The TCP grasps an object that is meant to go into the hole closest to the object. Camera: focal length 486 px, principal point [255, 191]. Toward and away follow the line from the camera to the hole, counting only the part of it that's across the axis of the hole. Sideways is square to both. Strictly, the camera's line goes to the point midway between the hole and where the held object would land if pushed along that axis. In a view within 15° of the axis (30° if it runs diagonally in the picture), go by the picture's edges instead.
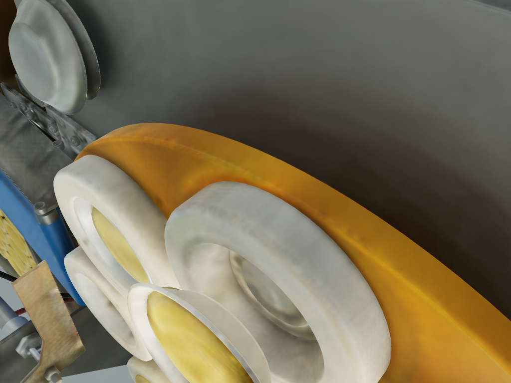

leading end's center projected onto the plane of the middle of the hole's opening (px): [249, 313]
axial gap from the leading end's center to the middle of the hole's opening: 15.3 mm
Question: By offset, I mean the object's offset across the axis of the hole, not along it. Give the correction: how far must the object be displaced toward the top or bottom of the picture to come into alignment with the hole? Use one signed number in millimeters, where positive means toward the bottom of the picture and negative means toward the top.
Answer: +1.3 mm
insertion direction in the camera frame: [0.67, -0.52, 0.54]
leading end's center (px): [222, 339]
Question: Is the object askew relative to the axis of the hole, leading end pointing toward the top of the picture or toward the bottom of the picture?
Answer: up
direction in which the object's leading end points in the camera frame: [0.63, -0.51, 0.58]
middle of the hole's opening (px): [251, 316]
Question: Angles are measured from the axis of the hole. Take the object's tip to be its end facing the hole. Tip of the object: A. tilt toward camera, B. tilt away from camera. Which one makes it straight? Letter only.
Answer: A
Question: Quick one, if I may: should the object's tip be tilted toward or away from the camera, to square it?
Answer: Toward
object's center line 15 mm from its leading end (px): [194, 367]
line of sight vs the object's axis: 68 degrees
